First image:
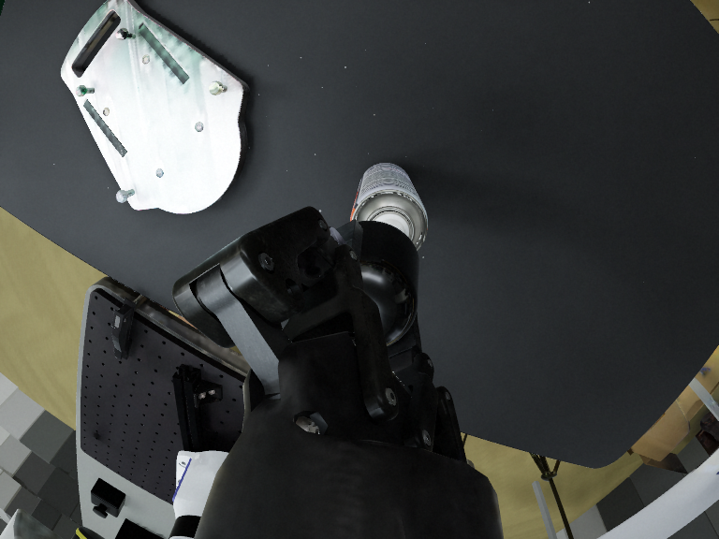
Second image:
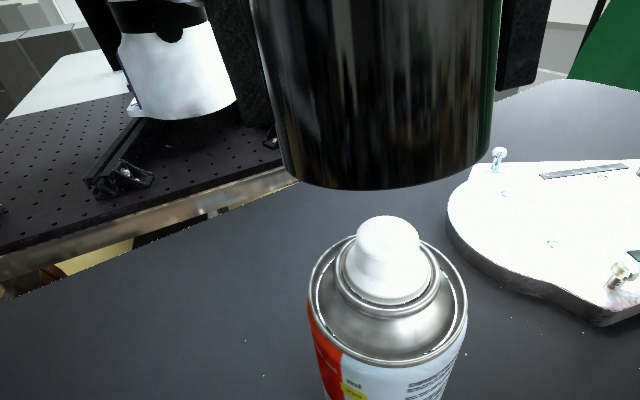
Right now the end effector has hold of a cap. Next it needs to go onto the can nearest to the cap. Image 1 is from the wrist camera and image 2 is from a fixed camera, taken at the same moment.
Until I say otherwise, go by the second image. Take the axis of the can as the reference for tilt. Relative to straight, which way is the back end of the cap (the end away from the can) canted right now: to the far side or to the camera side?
Far side
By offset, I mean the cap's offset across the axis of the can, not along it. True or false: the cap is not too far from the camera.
False
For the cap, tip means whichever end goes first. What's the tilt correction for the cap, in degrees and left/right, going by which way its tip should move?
5° left
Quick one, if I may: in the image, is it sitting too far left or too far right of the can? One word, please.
left
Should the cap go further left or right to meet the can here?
right
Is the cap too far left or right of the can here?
left
